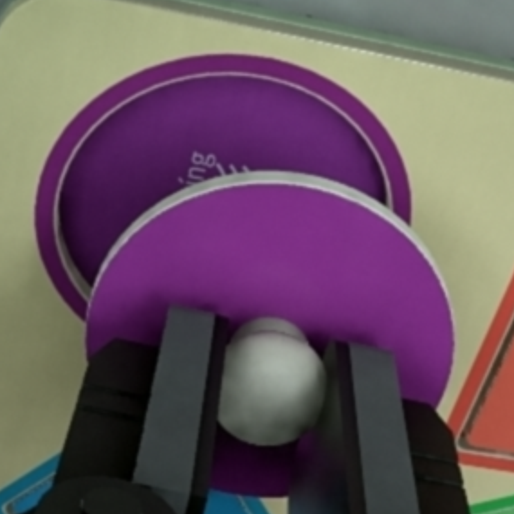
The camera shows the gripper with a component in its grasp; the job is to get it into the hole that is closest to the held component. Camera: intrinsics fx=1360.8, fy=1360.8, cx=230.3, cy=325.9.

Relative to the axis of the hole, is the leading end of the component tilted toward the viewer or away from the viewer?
away

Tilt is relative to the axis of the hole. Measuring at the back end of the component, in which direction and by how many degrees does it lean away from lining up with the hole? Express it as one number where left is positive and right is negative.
+4°

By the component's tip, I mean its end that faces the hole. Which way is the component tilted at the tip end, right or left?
Right

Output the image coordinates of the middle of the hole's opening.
x=223, y=225

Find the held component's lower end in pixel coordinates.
x=269, y=336

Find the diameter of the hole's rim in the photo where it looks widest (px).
333

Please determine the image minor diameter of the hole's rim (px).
277

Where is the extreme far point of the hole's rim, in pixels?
x=235, y=354

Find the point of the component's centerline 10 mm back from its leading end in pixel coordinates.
x=268, y=383

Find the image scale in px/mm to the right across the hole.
7.7

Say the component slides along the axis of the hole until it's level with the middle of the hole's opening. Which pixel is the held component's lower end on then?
x=257, y=223

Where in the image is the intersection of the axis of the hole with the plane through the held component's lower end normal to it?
x=230, y=339
